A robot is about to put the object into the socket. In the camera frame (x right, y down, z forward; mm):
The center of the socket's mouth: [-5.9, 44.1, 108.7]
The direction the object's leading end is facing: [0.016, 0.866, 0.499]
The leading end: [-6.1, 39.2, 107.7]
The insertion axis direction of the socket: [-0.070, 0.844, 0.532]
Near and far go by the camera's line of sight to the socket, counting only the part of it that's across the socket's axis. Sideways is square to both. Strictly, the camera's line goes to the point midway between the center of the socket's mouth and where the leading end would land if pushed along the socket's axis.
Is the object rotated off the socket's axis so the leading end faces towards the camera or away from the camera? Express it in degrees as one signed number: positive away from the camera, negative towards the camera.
-2
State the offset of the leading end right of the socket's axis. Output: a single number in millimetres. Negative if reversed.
-0.5
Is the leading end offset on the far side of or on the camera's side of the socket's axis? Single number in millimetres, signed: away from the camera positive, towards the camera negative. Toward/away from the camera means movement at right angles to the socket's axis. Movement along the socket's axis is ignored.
1.7
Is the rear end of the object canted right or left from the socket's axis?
left
